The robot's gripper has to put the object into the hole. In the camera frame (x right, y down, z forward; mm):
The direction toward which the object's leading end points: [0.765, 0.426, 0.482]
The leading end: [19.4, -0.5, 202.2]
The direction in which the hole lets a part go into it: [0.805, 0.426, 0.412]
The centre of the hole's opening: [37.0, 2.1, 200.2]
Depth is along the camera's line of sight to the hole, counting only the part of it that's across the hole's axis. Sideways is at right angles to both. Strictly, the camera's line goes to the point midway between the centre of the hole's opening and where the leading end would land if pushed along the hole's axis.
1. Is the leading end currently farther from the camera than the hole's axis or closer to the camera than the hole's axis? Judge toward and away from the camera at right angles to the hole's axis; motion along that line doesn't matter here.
farther

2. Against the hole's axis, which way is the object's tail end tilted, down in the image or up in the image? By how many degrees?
up, 1°

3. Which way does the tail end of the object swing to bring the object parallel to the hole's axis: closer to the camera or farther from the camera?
farther

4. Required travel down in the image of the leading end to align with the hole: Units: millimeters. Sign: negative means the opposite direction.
-6.5
